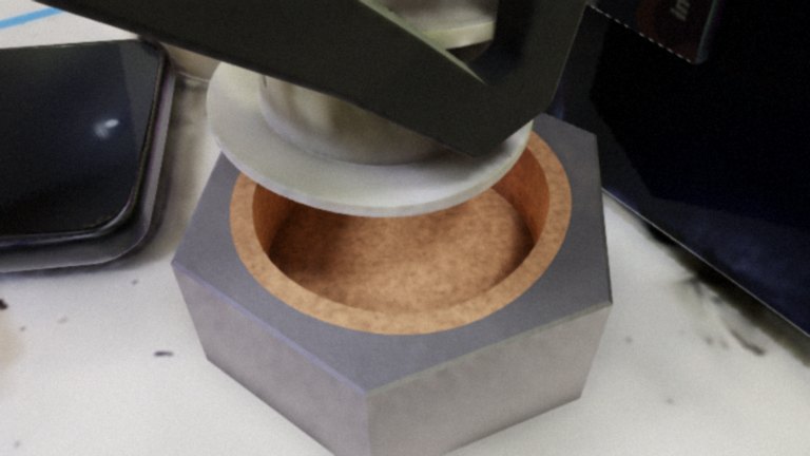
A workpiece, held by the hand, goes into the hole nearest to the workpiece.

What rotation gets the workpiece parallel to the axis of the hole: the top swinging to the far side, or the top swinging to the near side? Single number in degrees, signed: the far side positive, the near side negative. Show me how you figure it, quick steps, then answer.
If it were straight, the workpiece would be seen about 53° from end-on
It's seen about 54° from end-on
Its top leans 54 - 53 = 1° to the far side, so its leading end points to the near side
Answer: -1
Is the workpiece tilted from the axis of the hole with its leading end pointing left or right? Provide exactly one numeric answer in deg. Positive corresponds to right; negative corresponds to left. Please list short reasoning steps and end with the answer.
Leading end at x=373, y=104
20 mm back along its center line: x=380, y=2
If it were straight, that would be at x=369, y=3
The difference has a component of 10.9 px right
At about 6.25 px/mm, that's 10.9 / 6.25 = 1.7 mm
Its top leans asin(1.7 / 20) = 5° that way, so its leading end points left
Answer: -5
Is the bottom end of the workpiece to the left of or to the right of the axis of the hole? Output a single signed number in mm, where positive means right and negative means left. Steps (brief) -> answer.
Leading end at x=373, y=104, hole at x=401, y=191
Gap along the axis ≈ 19.7 mm
Pushed straight in, it lands at x=377, y=183
Its miss has a component of 23.9 px left
Scale that way ≈ 5.01 px/mm
Offset = 23.9 / 5.01 = 4.8 mm
Answer: -4.8
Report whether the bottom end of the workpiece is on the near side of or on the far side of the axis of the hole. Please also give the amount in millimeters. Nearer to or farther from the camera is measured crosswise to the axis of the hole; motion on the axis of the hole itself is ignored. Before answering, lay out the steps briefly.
Leading end at x=373, y=104, hole at x=401, y=191
Gap along the axis ≈ 19.7 mm
Pushed straight in, it lands at x=377, y=183
Its miss has a component of 9.0 px to the far side
Scale that way ≈ 3.48 px/mm
Offset = 9.0 / 3.48 = 2.6 mm
Answer: 2.6 mm to the far side
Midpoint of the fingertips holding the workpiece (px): x=404, y=27
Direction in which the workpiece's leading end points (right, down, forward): [-0.08, 0.69, 0.72]
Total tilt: 5°
